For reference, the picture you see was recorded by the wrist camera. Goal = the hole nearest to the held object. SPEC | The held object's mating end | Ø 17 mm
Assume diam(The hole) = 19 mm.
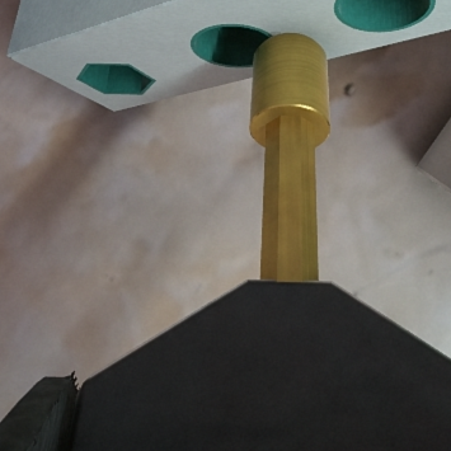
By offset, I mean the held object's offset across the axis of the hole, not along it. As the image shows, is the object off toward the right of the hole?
Yes

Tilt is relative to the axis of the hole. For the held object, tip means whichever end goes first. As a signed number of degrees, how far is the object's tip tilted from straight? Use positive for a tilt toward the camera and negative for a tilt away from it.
-15.1°

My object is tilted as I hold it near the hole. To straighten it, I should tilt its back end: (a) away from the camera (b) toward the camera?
a
